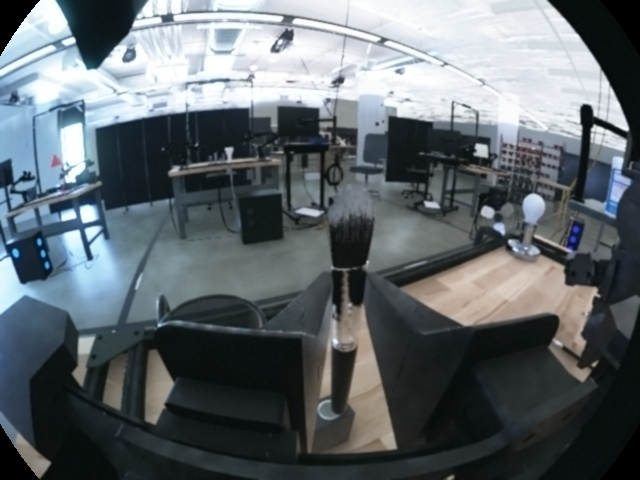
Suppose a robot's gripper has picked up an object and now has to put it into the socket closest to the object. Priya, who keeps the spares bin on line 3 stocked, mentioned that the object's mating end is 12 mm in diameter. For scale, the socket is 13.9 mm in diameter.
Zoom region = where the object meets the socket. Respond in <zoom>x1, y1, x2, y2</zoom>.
<zoom>290, 350, 390, 450</zoom>
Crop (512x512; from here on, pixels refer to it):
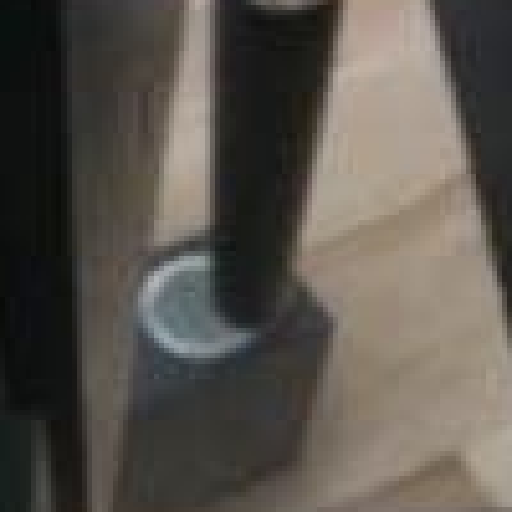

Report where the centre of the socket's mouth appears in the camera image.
(202, 305)

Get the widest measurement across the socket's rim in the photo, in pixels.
101 px

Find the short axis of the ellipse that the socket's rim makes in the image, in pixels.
81 px

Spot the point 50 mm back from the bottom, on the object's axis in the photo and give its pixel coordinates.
(268, 103)

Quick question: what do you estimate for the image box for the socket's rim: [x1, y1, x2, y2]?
[151, 265, 252, 346]

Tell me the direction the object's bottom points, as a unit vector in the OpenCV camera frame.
[0.00, 0.92, 0.39]

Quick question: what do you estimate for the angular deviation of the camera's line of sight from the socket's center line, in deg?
29 degrees

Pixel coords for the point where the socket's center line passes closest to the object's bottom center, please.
(203, 298)

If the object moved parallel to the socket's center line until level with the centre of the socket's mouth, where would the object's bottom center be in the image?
(246, 320)

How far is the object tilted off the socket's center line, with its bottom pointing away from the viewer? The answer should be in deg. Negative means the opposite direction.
+1

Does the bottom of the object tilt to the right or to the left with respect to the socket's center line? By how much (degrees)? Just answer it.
right, 1 degree

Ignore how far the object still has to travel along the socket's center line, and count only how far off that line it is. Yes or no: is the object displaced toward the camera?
Yes
